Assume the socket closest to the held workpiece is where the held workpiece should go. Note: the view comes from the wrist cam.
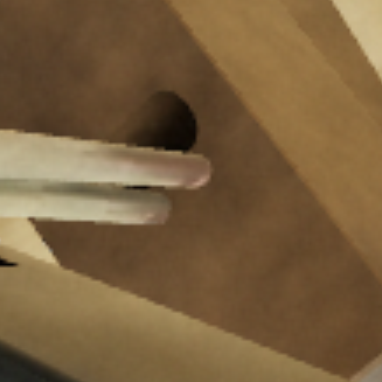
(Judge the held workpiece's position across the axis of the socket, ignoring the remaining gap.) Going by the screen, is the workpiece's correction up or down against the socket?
The correction is up on the screen.

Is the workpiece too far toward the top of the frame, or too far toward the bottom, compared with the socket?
Too far toward the bottom

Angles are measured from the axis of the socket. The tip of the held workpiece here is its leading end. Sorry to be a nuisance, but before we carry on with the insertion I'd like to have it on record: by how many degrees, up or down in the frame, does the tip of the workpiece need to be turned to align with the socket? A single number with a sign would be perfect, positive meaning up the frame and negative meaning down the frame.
+3°

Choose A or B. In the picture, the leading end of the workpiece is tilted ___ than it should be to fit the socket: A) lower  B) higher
A

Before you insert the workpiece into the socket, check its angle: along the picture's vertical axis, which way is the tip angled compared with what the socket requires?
Down

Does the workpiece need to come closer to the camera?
No.

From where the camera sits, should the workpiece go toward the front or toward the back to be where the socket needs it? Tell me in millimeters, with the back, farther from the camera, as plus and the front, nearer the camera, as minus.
+8.5 mm
